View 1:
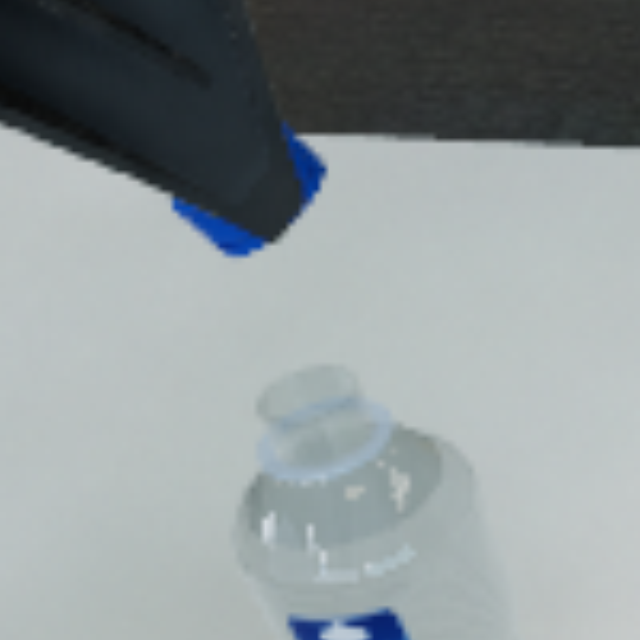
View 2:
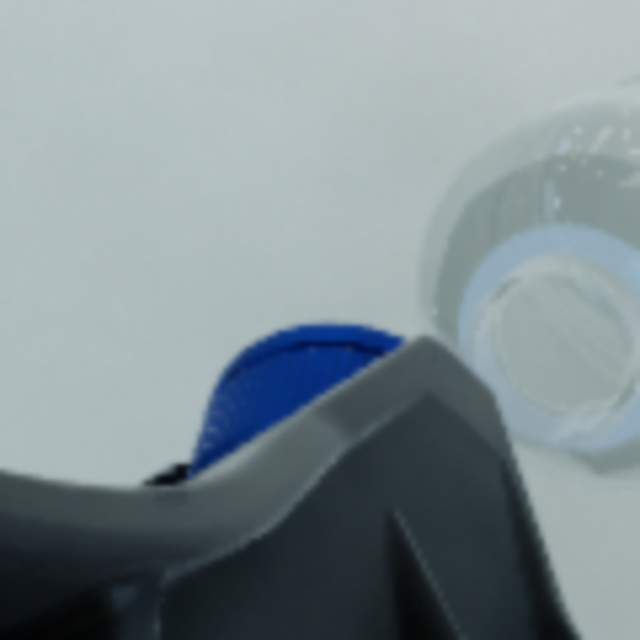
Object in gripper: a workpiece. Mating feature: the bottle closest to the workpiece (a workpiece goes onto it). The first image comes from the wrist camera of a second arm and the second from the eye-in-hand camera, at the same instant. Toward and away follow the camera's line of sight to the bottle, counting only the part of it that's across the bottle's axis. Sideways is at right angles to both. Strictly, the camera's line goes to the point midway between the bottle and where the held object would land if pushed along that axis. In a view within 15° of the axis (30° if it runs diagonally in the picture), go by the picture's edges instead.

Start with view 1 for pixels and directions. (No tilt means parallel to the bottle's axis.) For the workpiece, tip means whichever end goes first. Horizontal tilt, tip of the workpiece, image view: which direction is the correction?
Left
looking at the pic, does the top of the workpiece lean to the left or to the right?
left
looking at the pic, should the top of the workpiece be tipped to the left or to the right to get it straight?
right
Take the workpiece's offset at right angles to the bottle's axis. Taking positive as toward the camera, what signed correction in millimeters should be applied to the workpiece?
+9.6 mm
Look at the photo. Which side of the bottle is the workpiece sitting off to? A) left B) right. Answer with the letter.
B
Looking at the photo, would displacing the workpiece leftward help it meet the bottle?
Yes
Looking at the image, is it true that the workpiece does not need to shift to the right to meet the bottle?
Yes
